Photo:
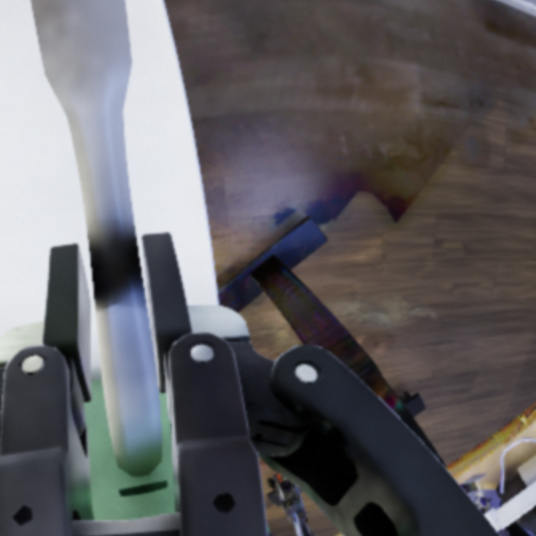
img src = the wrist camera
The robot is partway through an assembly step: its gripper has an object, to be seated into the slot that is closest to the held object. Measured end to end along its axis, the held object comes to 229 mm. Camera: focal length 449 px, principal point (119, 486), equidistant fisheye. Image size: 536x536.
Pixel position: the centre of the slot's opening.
(143, 489)
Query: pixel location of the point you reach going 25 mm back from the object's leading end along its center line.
(134, 422)
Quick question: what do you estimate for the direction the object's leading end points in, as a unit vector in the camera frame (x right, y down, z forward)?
[0.11, 0.66, 0.74]
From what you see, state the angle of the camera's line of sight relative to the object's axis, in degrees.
43°
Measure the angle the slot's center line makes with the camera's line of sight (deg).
42°
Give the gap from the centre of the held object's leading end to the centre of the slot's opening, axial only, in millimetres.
2.3 mm
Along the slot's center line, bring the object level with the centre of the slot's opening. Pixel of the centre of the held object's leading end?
(141, 478)
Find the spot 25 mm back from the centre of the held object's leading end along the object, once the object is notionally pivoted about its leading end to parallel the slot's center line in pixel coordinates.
(127, 423)
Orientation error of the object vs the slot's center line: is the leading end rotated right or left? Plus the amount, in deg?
Left, 6°
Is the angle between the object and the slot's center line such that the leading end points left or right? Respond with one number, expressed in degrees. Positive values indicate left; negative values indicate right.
6
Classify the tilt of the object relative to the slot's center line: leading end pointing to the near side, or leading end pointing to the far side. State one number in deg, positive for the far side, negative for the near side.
1
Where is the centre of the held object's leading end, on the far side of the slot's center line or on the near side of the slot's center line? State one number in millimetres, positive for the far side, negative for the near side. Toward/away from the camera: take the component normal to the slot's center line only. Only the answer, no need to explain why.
5.5
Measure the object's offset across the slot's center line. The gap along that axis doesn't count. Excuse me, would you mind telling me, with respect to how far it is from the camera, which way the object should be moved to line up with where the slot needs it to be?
Nearer the camera
